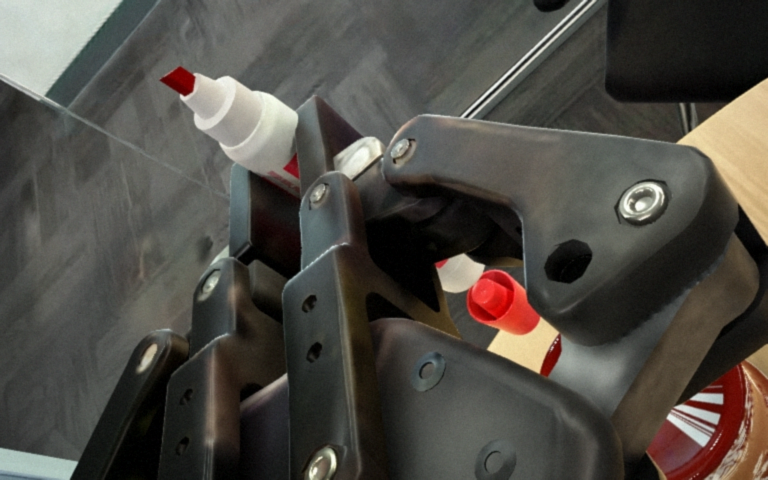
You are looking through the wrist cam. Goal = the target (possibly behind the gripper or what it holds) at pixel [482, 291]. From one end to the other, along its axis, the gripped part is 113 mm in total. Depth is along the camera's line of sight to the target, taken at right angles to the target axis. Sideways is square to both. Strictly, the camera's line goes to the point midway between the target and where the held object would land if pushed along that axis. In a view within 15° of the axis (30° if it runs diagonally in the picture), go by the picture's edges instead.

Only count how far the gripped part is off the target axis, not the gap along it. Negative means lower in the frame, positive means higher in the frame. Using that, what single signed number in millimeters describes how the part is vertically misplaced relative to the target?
+3.0 mm

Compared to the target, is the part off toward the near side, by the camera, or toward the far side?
Toward the near side, 1.7 mm.
